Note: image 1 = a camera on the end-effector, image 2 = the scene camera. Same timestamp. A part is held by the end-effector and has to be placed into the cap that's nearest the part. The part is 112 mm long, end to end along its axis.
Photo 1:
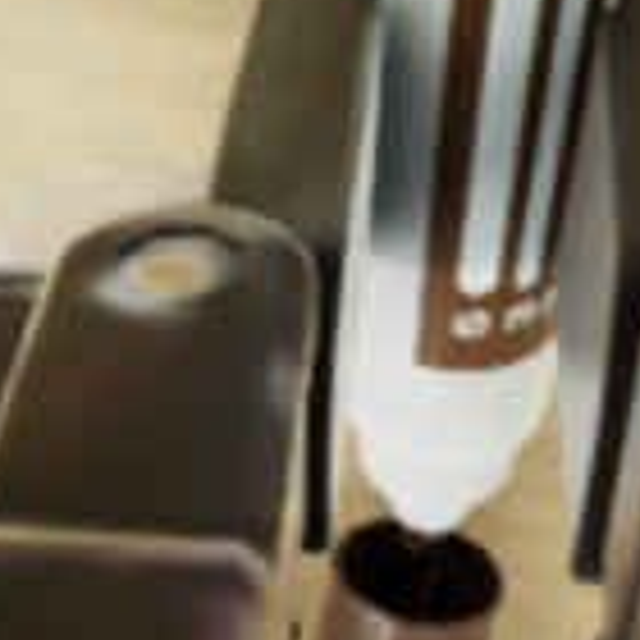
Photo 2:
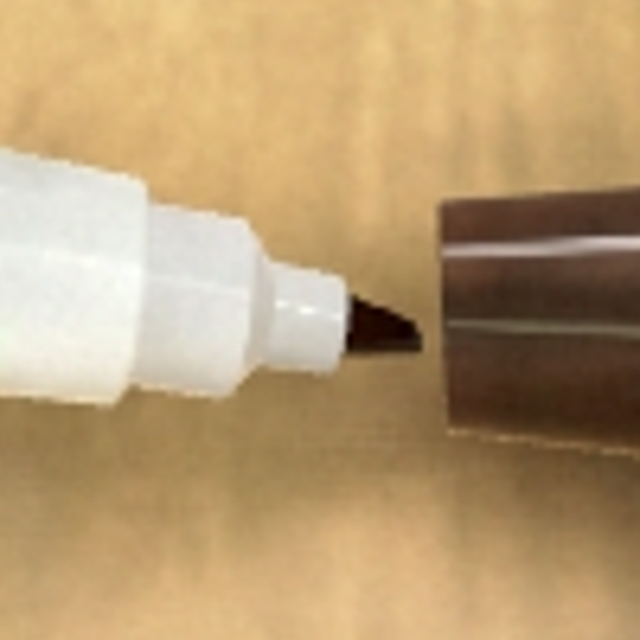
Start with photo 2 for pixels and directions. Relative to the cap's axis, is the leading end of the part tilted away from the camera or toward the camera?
Away
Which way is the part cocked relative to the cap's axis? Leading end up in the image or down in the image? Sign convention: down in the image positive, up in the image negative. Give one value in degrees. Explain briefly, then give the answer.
Leading end at (430, 341)
20 mm back along its center line: (134, 294)
If it were straight, that would be at (132, 333)
The difference has a component of 38.7 px up in the image
At about 14.36 px/mm, that's 38.7 / 14.36 = 2.7 mm
Its rear end leans asin(2.7 / 20) = 8° that way, so its leading end points down in the image
=> +8
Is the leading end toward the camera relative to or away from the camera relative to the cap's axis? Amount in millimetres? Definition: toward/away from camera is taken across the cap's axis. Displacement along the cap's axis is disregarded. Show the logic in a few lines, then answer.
Photo 2: leading end at (430, 341), cap at (442, 315)
Photo 1: leading end at (428, 543), cap at (418, 570)
Let g be the gap along the axis, d the offset away from photo 2's camera, and s the offset downward in photo 2
s ≈ 1.7 mm
In photo 2 it looks 0.8 mm out along the axis: 1.0 g - 0.01 d = 0.8
In photo 1 it looks 0.2 mm across the axis (right is positive): 0.63 d - 0.77 s = 0.2
Solving: g = 0.8 mm, d = 2.4 mm
=> Away, 2.4 mm
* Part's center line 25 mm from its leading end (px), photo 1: (451, 352)
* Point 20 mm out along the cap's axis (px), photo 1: (470, 376)
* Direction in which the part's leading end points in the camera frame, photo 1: [-0.12, 0.53, 0.84]
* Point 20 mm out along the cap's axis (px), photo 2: (138, 308)
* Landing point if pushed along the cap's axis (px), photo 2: (443, 342)
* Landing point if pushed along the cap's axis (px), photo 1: (426, 550)
